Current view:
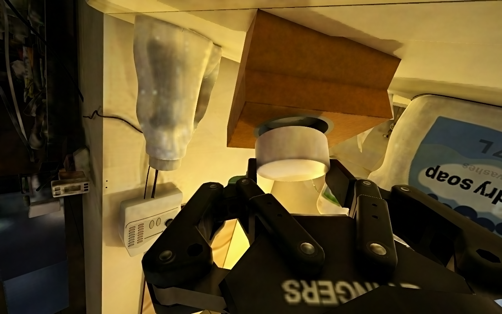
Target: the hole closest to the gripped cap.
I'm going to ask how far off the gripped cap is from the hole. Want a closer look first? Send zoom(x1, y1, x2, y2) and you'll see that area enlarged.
zoom(210, 40, 380, 210)
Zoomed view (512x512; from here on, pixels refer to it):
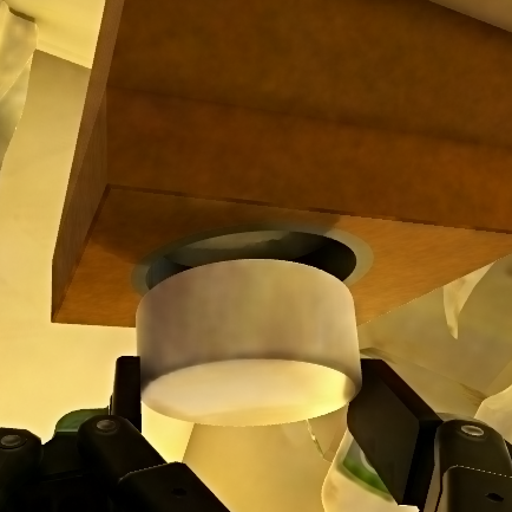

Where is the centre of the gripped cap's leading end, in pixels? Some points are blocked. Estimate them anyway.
[240, 312]

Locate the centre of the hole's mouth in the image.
[247, 276]

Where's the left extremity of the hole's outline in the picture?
[146, 286]

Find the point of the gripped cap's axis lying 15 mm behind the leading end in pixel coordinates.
[243, 359]

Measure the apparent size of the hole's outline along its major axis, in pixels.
211

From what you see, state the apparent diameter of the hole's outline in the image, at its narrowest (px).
76

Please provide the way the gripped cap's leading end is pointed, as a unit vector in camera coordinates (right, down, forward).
[0.02, -0.92, 0.39]

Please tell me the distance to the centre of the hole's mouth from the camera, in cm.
19.3 cm

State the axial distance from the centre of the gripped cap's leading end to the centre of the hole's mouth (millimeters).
15

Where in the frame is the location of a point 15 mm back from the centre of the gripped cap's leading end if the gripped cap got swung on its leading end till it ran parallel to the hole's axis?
[244, 361]

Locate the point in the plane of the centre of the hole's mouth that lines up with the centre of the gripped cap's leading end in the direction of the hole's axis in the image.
[237, 263]

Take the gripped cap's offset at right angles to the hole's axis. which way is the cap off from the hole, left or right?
left

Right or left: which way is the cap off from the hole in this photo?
It's off to the left.

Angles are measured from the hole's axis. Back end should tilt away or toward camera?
away

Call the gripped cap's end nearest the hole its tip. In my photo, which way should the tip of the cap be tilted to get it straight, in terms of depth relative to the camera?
Toward the camera

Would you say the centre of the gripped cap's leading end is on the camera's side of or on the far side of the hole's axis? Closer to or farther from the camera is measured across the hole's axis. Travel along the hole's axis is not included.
camera's side

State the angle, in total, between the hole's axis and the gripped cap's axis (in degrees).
8
